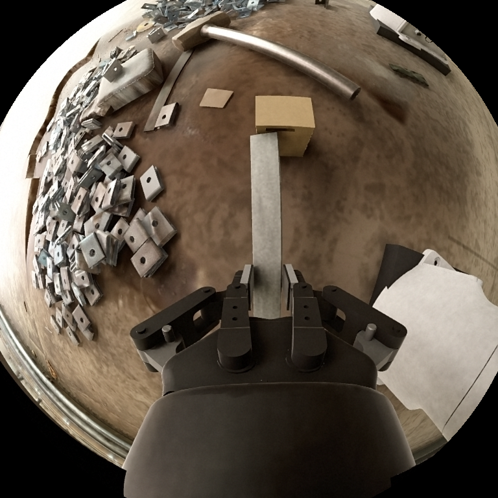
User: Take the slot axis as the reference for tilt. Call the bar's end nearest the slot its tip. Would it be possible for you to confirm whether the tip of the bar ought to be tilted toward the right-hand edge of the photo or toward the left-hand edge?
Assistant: It ought to be tilted toward the right-hand edge.

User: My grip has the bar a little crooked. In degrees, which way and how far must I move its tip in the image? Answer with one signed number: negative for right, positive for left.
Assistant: -1.5°

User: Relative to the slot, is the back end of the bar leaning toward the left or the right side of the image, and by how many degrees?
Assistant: Toward the right side, 1.5 degrees

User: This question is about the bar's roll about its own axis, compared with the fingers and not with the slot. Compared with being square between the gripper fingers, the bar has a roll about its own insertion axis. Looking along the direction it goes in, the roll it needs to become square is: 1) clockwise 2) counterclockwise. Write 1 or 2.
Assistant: 1

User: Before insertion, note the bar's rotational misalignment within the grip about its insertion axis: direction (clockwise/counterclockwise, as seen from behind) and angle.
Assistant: Counterclockwise, 15.8°

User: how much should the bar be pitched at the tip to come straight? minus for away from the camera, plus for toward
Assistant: -3.3°

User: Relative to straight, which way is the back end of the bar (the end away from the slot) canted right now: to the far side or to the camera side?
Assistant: Far side

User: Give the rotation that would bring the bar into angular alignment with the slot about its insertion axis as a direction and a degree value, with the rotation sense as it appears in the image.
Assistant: clockwise 14.8 deg

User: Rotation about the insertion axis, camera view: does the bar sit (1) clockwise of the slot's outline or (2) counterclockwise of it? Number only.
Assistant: 2

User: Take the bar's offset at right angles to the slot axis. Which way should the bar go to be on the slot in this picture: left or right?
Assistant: right

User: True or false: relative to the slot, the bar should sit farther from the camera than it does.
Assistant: False

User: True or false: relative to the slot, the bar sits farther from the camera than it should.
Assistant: True
